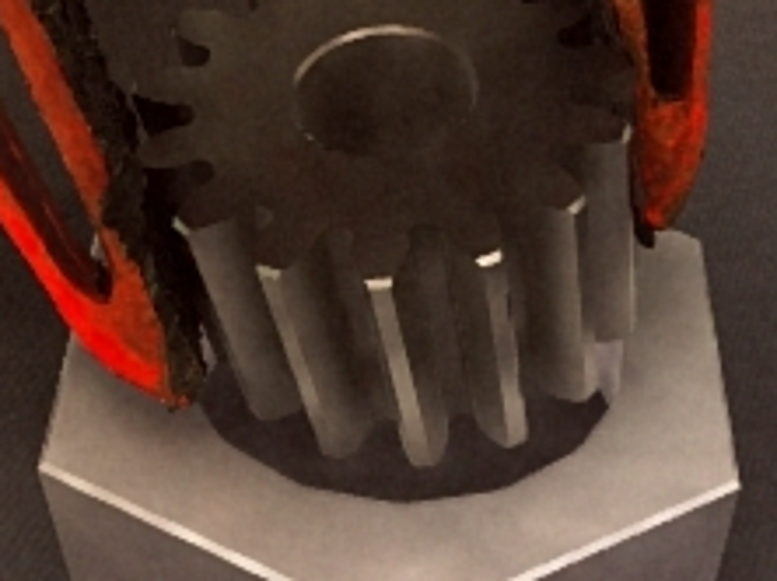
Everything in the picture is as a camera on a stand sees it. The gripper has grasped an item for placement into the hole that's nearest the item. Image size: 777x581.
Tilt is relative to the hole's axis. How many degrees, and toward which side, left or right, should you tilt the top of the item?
8 degrees, right
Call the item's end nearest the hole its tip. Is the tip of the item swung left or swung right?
It's swung right.
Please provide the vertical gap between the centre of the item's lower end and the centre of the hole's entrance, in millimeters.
5 mm
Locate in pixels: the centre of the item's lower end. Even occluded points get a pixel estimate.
(425, 291)
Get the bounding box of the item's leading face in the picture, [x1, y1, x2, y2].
[211, 139, 637, 468]
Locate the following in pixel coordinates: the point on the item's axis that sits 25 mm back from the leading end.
(384, 92)
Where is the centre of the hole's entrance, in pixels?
(406, 337)
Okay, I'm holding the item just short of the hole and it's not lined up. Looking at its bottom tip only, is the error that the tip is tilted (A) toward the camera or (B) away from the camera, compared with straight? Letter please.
B
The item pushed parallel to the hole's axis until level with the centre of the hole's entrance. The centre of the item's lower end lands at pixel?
(425, 326)
